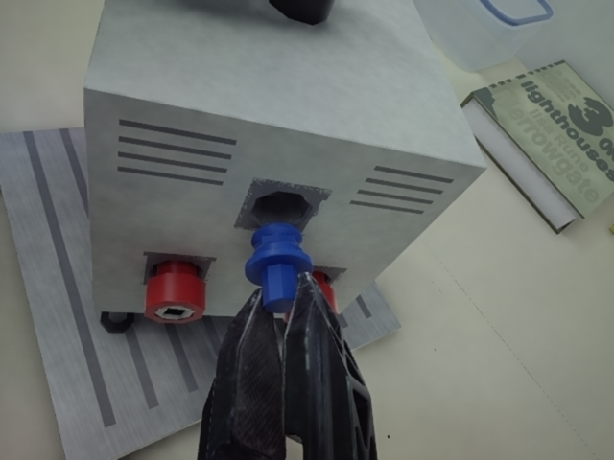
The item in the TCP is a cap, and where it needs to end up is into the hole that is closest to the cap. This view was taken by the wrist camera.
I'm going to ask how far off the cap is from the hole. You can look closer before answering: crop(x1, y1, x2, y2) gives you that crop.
crop(190, 150, 360, 320)
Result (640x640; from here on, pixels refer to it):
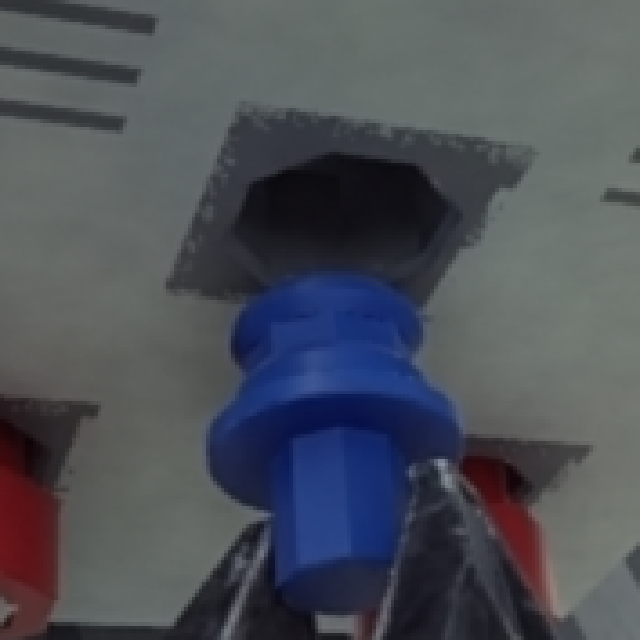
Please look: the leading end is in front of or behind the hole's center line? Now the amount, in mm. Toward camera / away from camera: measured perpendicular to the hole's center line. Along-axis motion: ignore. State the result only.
behind, 8.9 mm
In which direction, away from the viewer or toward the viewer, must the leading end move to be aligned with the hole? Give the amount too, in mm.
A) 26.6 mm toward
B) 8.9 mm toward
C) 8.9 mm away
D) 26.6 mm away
B
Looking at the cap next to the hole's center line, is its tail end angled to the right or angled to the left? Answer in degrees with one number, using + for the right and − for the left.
-0.6
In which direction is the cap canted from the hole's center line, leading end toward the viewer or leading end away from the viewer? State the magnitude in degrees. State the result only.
away, 1.1°
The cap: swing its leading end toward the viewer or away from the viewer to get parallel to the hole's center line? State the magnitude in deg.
toward, 1.1°
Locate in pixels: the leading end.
(325, 316)
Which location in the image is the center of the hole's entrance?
(340, 225)
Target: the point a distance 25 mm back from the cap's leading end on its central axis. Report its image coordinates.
(344, 557)
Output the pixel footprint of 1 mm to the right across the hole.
11.0
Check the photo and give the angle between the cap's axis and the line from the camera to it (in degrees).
55.9°
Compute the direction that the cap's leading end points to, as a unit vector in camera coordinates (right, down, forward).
[-0.10, -0.82, 0.56]
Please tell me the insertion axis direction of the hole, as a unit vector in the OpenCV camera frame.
[-0.11, -0.83, 0.55]
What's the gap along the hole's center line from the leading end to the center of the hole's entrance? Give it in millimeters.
3.9 mm
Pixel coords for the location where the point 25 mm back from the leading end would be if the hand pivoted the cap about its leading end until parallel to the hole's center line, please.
(347, 559)
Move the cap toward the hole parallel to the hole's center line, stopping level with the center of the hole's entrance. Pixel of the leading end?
(322, 282)
